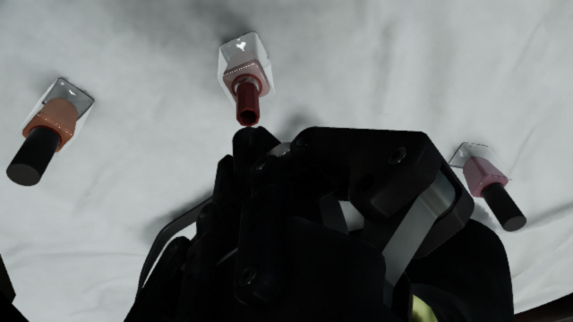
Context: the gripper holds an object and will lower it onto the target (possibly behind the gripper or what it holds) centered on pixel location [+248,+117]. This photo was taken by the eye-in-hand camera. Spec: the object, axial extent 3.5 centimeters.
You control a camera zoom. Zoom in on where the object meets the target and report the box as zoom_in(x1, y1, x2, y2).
zoom_in(200, 70, 300, 170)
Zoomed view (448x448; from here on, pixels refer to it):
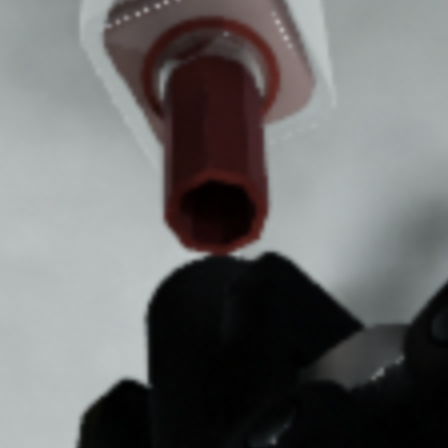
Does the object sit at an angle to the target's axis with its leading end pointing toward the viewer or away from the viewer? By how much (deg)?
Away, 8°
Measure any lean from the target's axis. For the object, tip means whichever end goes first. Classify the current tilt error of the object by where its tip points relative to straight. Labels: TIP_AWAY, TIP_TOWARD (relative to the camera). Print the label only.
TIP_AWAY
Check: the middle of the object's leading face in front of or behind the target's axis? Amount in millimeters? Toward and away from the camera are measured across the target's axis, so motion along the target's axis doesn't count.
Behind, 3 mm
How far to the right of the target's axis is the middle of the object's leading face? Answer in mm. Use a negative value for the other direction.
0
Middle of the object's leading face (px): (220, 320)
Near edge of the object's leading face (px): (216, 253)
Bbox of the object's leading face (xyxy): [145, 254, 293, 384]
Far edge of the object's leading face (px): (223, 384)
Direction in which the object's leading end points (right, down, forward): [-0.14, -0.52, 0.84]
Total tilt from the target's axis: 8°
